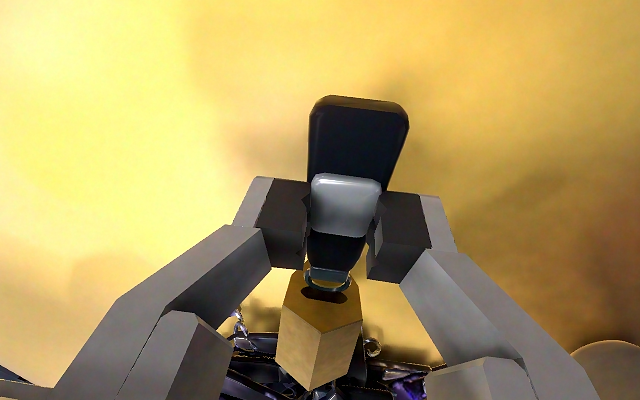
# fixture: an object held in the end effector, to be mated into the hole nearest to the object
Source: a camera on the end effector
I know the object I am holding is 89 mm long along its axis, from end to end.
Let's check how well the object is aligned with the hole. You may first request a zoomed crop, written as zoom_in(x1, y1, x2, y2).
zoom_in(210, 110, 420, 320)
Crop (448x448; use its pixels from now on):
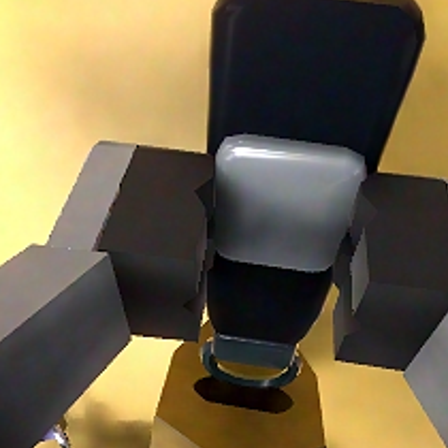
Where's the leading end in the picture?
(245, 384)
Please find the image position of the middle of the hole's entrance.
(243, 393)
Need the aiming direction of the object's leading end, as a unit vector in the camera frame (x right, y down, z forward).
[-0.06, 0.68, 0.73]
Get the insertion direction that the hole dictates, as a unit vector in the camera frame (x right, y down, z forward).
[-0.16, 0.92, 0.35]
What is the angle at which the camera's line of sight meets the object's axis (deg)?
21.9°
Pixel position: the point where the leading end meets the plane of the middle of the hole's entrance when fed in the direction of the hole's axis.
(243, 393)
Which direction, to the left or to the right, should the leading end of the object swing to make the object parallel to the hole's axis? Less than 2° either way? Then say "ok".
ok
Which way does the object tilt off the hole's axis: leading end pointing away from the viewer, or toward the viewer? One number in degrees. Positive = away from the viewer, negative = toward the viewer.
26.2
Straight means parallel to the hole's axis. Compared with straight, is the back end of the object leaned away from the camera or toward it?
Toward the camera
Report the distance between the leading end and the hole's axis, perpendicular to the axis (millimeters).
0 mm
